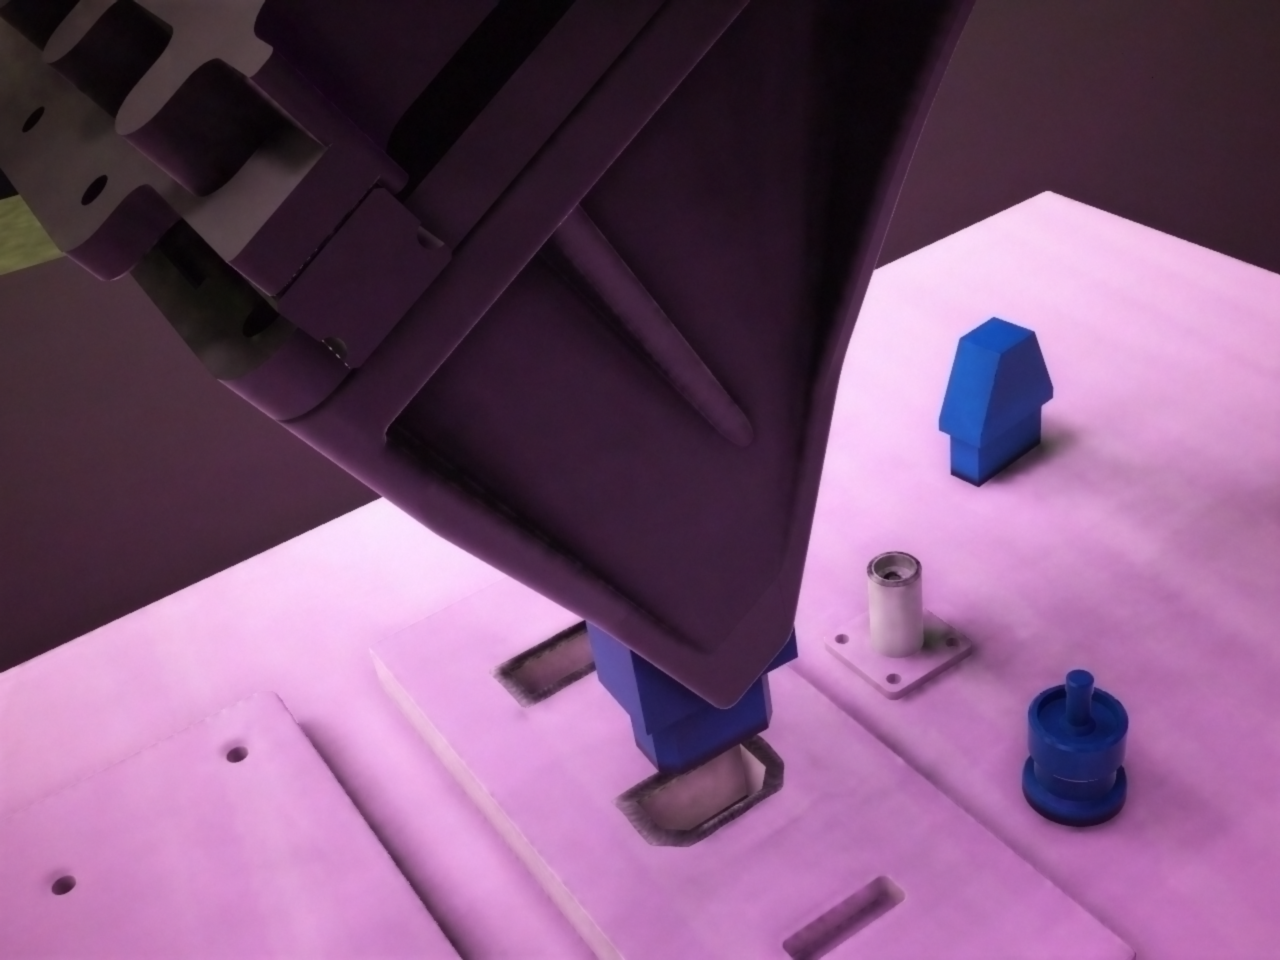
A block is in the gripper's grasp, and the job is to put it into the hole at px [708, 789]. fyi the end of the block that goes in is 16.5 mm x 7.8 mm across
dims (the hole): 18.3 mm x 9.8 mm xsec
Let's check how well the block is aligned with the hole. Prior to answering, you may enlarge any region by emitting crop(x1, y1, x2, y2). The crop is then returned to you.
crop(470, 500, 930, 960)
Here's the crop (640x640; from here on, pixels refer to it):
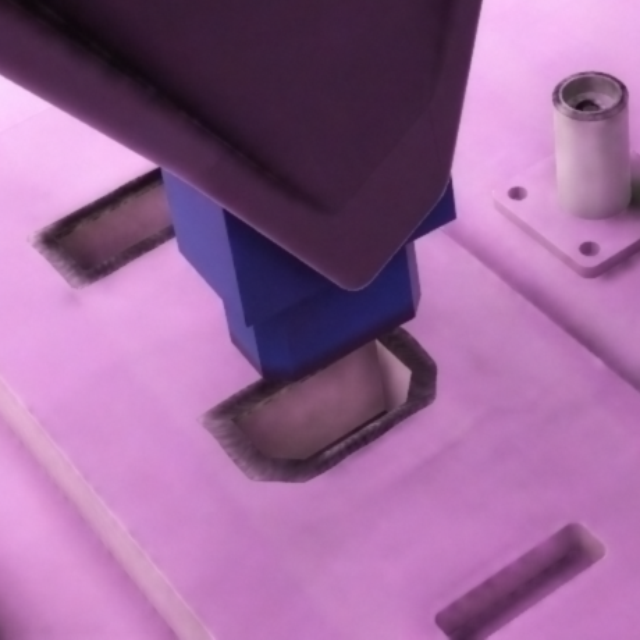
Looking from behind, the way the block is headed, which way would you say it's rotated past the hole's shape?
Clockwise.
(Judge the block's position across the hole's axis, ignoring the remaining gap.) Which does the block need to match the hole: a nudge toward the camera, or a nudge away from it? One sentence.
It needs a nudge away from the camera.
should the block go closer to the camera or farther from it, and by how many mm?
farther from the camera, 13 mm
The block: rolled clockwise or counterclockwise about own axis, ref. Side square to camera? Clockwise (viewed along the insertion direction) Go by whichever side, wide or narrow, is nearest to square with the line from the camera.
Counterclockwise
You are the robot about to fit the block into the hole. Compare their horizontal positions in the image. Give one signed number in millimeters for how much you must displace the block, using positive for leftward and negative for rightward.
+1 mm
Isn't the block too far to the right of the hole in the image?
Yes
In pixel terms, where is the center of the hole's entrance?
x=331, y=402
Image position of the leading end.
x=332, y=324
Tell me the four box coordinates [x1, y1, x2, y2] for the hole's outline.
[233, 338, 411, 459]
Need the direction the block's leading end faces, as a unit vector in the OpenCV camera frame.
[0.15, 0.82, 0.56]
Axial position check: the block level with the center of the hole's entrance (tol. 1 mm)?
No
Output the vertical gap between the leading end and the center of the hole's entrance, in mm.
23 mm
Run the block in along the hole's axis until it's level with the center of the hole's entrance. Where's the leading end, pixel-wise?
x=358, y=498
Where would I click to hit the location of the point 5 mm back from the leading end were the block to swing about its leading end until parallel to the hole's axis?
x=326, y=283
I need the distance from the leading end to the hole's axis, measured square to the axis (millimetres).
13 mm
